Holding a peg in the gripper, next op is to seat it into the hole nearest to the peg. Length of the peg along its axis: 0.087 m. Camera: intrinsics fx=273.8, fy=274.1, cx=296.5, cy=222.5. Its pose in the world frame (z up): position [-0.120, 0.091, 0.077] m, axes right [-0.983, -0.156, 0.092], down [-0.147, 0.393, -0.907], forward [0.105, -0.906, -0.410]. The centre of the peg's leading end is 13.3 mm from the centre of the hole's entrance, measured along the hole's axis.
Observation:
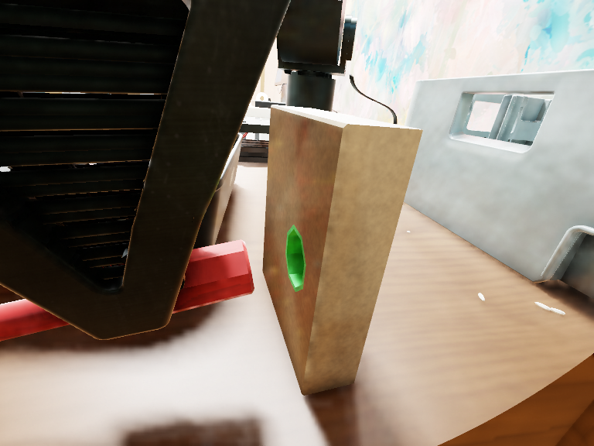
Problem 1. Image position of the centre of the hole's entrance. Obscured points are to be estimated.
(294, 258)
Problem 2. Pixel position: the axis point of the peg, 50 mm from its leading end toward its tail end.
(32, 315)
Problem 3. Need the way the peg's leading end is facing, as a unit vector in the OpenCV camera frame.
[0.96, -0.19, 0.23]
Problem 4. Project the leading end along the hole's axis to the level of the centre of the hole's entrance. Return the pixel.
(296, 262)
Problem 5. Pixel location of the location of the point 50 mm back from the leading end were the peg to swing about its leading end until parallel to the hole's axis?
(15, 286)
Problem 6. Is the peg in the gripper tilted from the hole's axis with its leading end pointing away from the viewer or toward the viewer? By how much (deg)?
Toward, 6 deg
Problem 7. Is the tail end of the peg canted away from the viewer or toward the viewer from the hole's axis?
Away
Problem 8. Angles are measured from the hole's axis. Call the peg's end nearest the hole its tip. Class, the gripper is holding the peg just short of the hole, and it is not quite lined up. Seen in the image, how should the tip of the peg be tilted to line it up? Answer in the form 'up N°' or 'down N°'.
down 8°
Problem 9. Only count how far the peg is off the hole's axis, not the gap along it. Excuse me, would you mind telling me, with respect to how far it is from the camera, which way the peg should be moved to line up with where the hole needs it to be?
Farther from the camera
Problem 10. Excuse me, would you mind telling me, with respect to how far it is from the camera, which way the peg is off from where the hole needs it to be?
Too near the camera
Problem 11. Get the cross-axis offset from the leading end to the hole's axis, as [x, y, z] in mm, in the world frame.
[0.9, -1.9, -0.1]
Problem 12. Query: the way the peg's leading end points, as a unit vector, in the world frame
[-0.89, -0.43, 0.17]
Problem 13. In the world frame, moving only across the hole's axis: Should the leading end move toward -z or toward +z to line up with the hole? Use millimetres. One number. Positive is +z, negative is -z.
-0.1
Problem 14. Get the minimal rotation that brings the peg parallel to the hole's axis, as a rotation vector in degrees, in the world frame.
[4, -9, 0]
